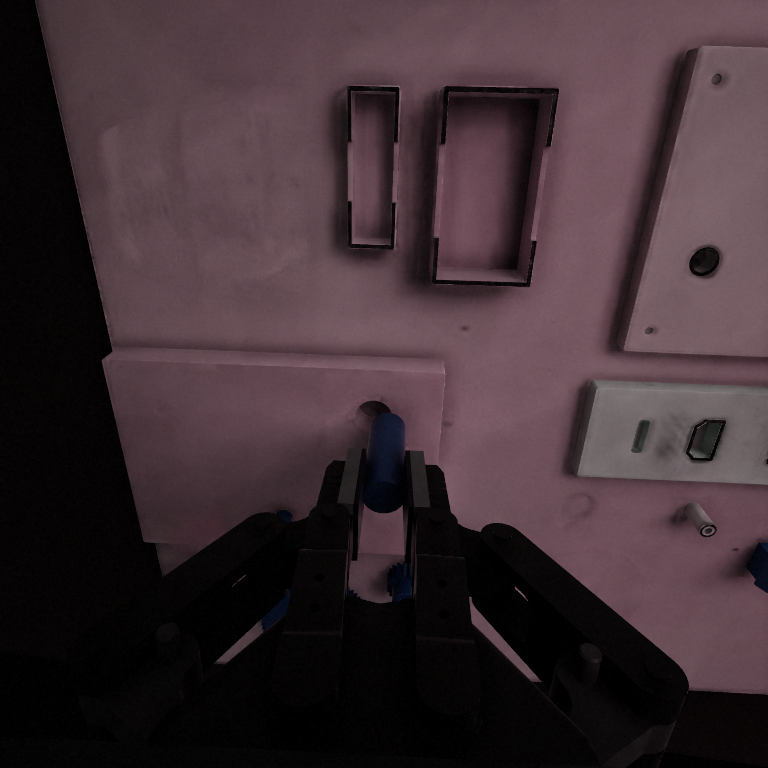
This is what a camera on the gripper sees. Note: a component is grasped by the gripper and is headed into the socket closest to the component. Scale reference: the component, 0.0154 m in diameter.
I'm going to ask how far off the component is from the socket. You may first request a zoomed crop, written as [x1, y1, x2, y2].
[330, 370, 470, 510]
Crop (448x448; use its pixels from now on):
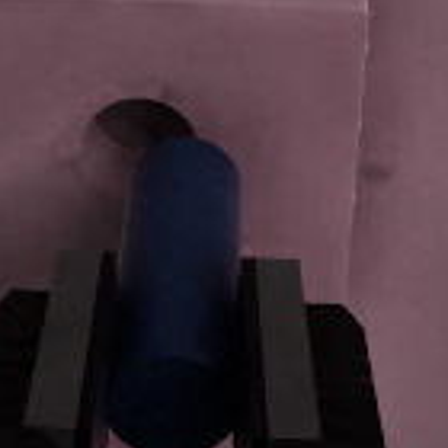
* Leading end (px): (185, 183)
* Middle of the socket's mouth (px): (139, 150)
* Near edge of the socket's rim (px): (144, 99)
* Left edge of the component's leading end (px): (129, 178)
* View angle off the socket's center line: 30°
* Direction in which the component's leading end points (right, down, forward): [0.04, -0.43, 0.90]
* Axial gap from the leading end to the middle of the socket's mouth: 5.3 mm
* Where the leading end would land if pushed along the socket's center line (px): (187, 164)
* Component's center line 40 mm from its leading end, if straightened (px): (173, 361)
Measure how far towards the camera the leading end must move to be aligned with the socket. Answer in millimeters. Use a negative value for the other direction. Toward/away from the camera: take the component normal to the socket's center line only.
1.4
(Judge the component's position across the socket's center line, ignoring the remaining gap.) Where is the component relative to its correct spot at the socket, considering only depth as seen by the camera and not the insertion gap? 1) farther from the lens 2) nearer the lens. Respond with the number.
1
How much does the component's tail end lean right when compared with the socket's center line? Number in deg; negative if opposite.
0
